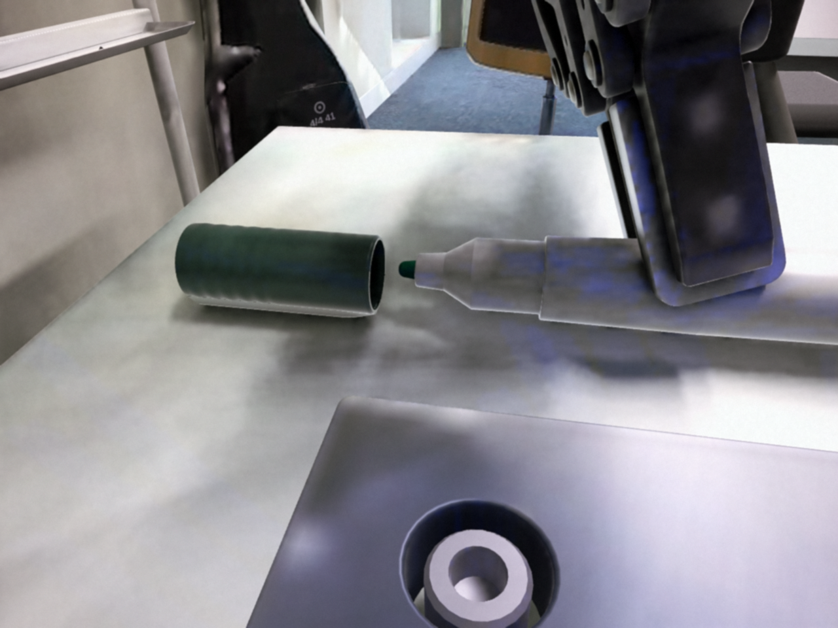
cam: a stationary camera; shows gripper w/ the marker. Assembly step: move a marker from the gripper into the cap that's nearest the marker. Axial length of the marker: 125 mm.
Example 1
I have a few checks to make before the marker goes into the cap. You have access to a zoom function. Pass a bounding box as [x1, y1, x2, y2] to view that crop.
[350, 170, 520, 340]
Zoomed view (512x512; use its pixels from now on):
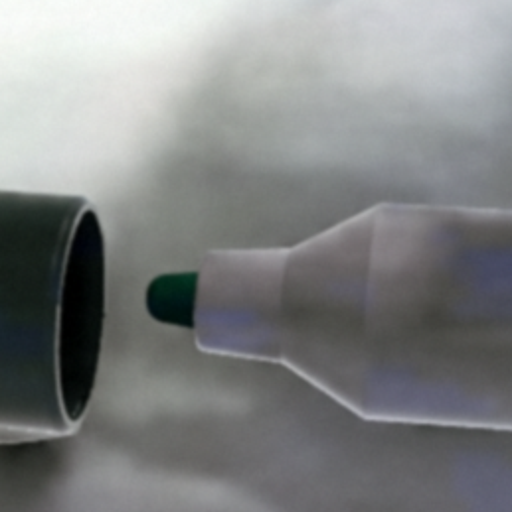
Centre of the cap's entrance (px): (82, 315)
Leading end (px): (146, 297)
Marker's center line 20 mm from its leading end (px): (430, 315)
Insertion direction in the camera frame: [-0.99, -0.09, 0.13]
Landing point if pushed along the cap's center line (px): (83, 292)
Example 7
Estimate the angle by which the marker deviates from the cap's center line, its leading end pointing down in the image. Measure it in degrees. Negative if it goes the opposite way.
+0.8
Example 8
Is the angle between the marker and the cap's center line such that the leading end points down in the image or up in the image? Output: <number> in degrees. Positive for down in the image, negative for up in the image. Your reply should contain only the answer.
+0.8
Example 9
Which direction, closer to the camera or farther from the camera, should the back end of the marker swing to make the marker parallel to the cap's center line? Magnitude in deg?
Farther, 1.3°
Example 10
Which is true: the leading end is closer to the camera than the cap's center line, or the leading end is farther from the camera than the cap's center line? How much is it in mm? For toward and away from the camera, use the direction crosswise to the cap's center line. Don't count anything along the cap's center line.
Closer, 0.4 mm
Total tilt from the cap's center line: 1.6°
